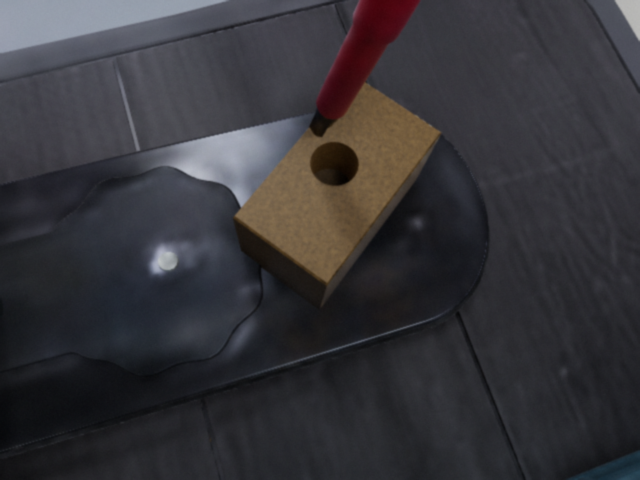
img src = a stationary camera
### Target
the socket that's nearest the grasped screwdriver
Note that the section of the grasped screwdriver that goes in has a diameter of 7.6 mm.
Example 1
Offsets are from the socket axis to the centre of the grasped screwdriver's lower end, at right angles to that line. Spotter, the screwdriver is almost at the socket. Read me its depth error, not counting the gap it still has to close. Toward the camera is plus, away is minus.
-5.0 mm
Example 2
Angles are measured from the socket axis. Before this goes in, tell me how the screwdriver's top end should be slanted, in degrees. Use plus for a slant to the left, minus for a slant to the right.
+10.9°
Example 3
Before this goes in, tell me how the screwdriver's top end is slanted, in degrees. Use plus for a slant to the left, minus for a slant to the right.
-10.9°
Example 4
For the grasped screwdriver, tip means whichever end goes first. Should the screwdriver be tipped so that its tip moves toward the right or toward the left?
Its tip should move toward the right.
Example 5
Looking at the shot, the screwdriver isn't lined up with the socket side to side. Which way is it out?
Left
